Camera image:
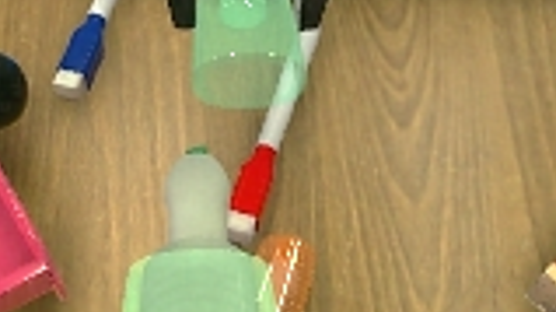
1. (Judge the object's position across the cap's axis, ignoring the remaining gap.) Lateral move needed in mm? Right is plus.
12 mm
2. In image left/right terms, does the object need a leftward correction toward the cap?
No
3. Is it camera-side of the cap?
Yes.
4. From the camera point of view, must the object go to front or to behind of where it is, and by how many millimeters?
To behind, 2 mm
